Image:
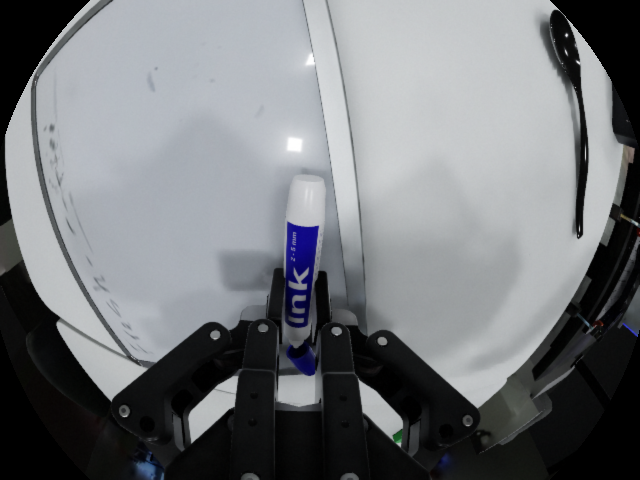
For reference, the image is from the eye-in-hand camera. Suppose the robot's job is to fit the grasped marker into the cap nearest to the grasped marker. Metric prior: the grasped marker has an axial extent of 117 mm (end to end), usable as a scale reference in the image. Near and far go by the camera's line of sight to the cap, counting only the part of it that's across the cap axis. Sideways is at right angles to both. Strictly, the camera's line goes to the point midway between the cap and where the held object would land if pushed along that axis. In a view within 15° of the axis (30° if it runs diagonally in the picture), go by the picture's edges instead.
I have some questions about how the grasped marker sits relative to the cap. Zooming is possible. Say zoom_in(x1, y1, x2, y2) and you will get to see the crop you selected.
zoom_in(230, 290, 330, 390)
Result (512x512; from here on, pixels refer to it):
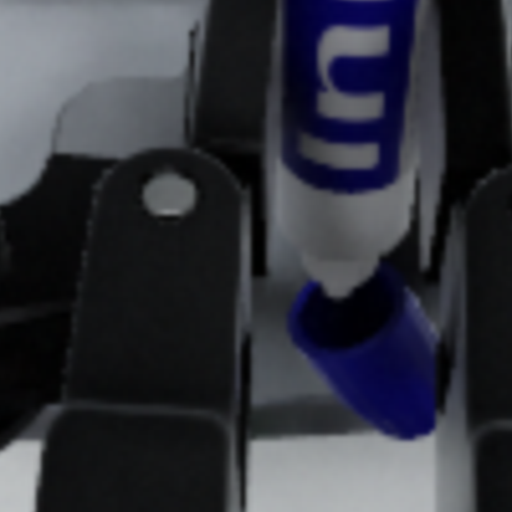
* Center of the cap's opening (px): [346, 308]
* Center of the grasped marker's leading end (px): [337, 287]
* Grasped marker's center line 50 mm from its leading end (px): [355, 34]
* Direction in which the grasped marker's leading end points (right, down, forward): [-0.11, 0.87, 0.48]
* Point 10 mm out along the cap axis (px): [318, 267]
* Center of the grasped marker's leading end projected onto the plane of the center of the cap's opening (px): [350, 305]
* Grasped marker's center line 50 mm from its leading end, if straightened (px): [170, 26]
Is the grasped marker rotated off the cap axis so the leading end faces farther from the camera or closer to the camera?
Farther
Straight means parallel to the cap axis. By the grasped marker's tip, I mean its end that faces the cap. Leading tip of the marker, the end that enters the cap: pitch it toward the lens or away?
Toward the lens
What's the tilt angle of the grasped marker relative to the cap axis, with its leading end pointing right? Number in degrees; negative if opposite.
-19.7
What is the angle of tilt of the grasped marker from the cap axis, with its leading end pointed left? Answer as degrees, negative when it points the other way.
19.7
